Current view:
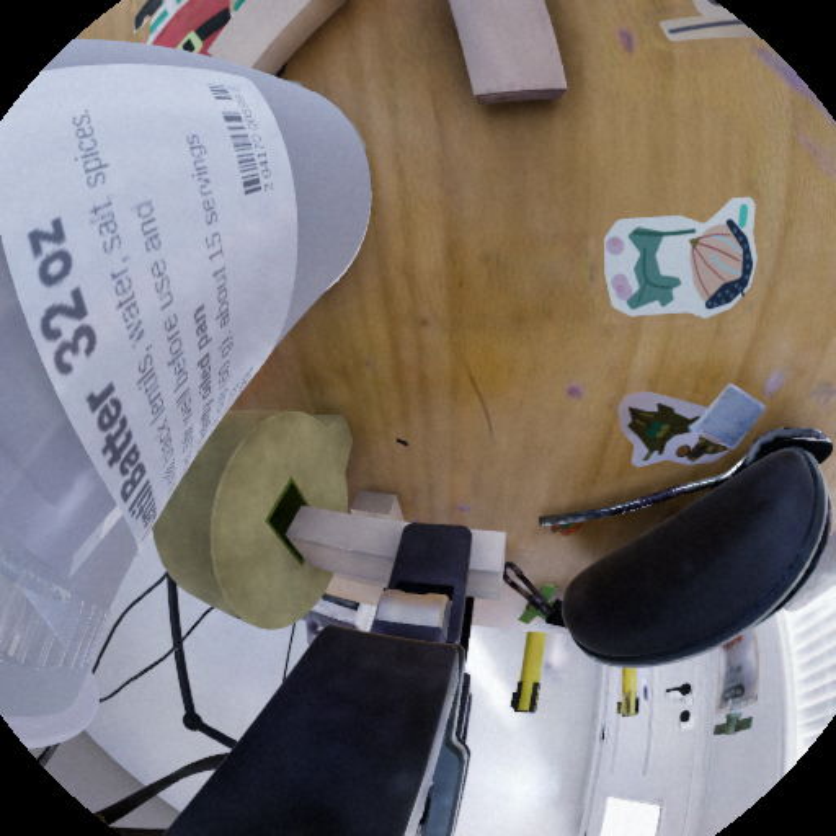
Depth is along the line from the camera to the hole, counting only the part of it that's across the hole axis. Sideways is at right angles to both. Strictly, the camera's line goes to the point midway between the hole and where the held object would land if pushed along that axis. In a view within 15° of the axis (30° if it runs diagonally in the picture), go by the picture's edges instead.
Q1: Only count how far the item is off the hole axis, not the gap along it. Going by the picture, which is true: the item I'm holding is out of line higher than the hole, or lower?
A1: lower

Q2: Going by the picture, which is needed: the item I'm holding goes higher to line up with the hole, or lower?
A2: higher

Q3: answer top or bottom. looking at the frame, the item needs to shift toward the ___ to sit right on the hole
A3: top

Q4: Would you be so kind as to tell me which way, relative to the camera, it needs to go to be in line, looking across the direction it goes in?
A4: Toward the camera

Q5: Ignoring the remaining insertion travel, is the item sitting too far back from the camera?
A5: Yes.
